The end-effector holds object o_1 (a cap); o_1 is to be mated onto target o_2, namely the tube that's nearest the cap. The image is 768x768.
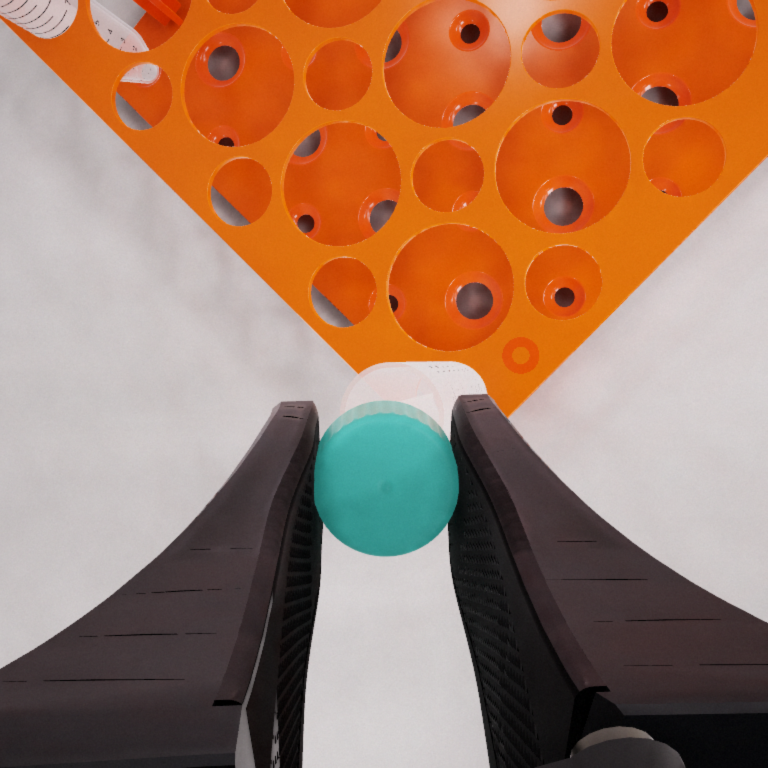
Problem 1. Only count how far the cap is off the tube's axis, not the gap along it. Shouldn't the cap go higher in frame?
Yes
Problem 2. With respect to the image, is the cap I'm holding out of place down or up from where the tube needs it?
down
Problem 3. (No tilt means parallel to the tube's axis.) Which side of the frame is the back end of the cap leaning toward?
Right
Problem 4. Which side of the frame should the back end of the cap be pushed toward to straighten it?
Left
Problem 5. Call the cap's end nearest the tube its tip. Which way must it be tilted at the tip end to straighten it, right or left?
right
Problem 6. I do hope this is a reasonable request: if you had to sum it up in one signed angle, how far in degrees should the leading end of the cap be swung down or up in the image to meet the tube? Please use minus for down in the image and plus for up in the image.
-4°
